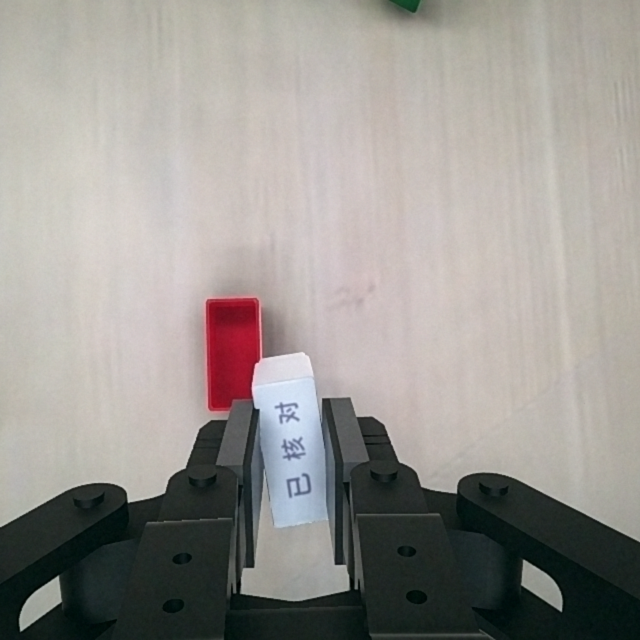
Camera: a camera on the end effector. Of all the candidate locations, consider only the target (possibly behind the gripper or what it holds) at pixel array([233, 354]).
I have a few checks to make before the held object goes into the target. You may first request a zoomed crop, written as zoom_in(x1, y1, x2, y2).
zoom_in(110, 210, 450, 550)
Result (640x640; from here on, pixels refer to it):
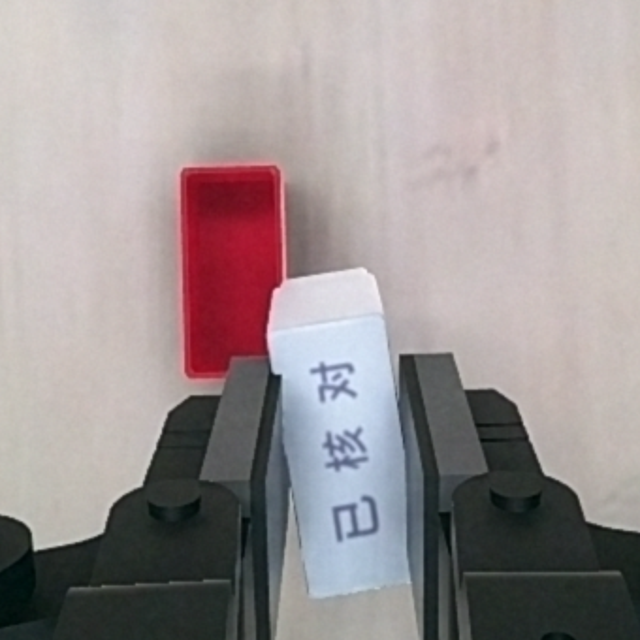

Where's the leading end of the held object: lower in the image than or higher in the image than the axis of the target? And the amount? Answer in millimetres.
Lower, 17 mm

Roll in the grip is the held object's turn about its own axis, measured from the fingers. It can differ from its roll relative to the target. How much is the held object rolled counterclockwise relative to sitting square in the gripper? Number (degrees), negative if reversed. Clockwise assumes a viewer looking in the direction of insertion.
8

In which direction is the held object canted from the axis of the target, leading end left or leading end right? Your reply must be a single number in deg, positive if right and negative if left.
0

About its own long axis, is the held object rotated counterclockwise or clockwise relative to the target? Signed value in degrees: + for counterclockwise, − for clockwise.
7

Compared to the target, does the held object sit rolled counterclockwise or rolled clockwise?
Counterclockwise

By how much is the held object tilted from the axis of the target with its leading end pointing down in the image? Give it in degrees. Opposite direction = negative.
-5

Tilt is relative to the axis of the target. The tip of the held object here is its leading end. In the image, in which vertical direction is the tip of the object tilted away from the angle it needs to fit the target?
Up
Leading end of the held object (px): x=338, y=372
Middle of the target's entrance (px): x=232, y=271
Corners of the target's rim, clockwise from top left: x=185, y=172, x=274, y=170, x=280, y=370, x=189, y=373
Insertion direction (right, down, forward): [-0.06, 0.05, 1.00]
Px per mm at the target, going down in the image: 5.7

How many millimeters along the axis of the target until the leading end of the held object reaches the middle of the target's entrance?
Hard to tell from nearly end-on: roughly 0 to 15 mm. A look from the side would help.
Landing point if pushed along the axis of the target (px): x=338, y=370
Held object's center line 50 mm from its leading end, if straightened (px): x=344, y=402
